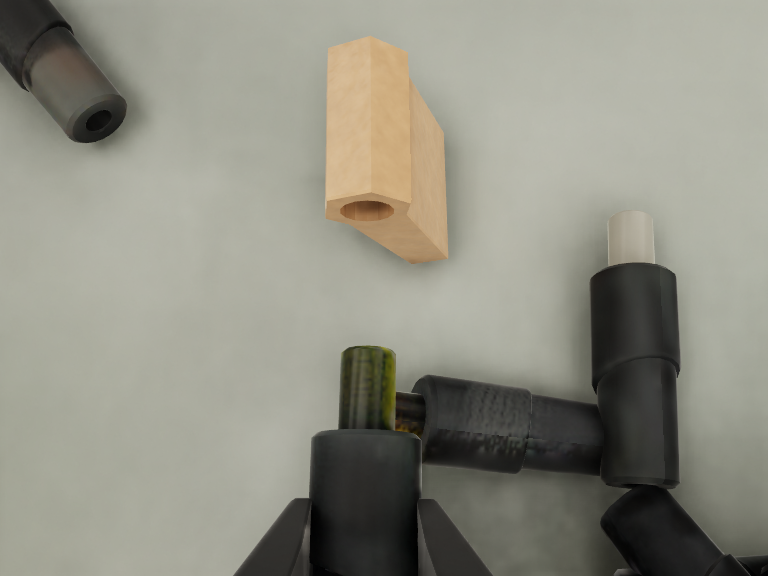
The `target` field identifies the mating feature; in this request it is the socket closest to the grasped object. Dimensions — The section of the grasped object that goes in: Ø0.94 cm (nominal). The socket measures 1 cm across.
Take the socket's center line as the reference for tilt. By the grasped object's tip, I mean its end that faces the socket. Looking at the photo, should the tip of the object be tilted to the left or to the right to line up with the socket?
To the left.
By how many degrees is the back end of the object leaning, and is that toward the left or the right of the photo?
2°, toward the left.
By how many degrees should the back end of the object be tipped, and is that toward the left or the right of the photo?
2°, toward the right.
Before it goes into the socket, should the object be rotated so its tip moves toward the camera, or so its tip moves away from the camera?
It should be rotated so its tip moves toward the camera.
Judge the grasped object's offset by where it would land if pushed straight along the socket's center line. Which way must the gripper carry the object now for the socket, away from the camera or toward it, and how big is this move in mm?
Away from the camera, 3.2 mm.
